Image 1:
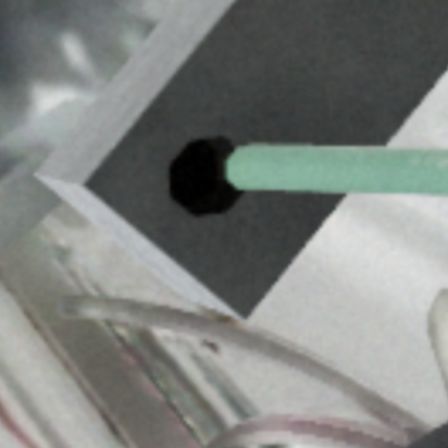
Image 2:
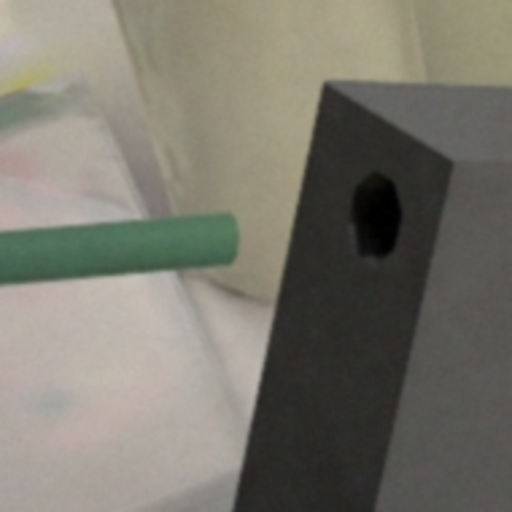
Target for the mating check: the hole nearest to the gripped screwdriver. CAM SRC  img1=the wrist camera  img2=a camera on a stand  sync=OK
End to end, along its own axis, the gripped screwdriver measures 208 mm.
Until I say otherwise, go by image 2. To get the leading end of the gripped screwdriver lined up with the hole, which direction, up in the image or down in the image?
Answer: Up
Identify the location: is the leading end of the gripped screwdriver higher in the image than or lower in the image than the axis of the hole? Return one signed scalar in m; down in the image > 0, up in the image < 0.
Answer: 0.002
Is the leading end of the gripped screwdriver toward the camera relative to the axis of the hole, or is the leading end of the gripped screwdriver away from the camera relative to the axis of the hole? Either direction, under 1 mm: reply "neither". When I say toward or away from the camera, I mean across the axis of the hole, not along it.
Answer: neither
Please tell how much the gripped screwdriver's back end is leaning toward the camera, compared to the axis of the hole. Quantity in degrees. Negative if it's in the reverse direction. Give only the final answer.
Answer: -7.8
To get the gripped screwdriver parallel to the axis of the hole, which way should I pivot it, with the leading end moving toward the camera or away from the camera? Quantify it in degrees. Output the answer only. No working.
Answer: Away, 7.8°
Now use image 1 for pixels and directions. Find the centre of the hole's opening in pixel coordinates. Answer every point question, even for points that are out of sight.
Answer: (209, 175)
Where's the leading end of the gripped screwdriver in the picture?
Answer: (245, 165)
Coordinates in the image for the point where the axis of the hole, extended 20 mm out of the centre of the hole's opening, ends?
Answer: (245, 181)
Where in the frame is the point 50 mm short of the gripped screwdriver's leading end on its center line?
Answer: (433, 173)
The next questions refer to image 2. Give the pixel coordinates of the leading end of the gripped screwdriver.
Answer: (231, 239)
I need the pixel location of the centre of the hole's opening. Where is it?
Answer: (374, 220)
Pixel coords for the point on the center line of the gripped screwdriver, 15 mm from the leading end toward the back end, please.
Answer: (84, 251)
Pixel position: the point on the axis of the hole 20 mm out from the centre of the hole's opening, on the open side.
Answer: (205, 222)
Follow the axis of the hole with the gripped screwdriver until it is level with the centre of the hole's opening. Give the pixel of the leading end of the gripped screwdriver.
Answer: (373, 236)
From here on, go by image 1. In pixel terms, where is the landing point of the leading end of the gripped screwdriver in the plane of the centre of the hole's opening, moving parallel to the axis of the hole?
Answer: (215, 161)
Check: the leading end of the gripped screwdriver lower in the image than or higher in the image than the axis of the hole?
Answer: Higher
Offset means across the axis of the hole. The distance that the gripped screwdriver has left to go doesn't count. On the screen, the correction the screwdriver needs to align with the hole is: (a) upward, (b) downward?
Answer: (b) downward
